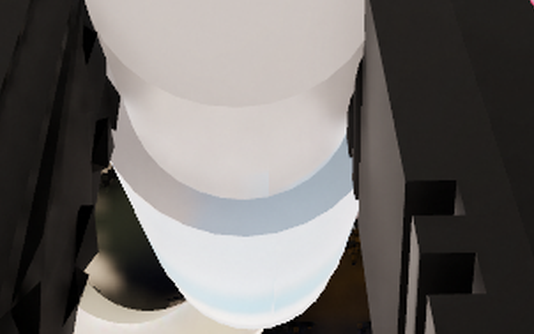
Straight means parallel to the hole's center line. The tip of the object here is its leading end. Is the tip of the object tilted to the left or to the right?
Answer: The tip is tilted to the left.
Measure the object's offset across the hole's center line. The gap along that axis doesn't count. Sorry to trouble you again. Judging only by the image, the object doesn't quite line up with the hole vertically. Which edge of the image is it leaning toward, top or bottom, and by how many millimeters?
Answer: Bottom, 1 mm
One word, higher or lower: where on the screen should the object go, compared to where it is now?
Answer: higher
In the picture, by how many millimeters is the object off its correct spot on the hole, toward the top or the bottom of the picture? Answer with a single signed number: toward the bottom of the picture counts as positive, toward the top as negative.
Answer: +1 mm
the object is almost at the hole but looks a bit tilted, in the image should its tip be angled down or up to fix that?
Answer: its tip should be angled up.
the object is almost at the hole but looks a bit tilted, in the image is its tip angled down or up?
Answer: its tip is angled down.
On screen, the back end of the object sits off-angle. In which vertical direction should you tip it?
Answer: Down
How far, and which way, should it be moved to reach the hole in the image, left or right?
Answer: 19 mm left
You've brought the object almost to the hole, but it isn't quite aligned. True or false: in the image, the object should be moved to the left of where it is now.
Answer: True
